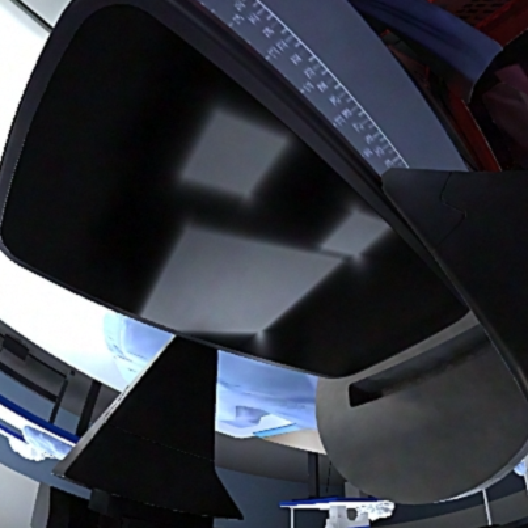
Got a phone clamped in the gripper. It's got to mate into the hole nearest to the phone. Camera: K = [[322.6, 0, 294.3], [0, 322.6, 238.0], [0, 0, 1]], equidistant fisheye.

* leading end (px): (402, 341)
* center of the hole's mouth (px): (416, 369)
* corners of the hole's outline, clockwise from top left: (347, 384), (488, 318), (498, 344), (349, 408)
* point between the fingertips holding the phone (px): (285, 259)
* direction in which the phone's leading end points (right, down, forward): [0.67, 0.45, 0.60]
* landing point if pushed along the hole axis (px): (413, 349)
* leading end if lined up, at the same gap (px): (405, 361)
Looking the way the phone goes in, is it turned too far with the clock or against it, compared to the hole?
Against it
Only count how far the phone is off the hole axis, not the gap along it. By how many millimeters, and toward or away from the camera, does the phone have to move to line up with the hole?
8.6 mm toward the camera.
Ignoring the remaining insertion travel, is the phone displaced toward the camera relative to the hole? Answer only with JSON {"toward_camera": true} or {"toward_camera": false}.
{"toward_camera": false}
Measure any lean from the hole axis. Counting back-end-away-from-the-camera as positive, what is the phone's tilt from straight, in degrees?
-9 degrees
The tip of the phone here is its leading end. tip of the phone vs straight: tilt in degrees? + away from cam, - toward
+9°
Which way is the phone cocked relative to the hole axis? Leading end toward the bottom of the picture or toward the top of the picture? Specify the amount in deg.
up, 5 degrees
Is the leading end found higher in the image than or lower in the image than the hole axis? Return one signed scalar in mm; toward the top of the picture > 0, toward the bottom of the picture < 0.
7.1
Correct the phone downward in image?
Yes
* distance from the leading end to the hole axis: 11.2 mm
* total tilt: 11 degrees
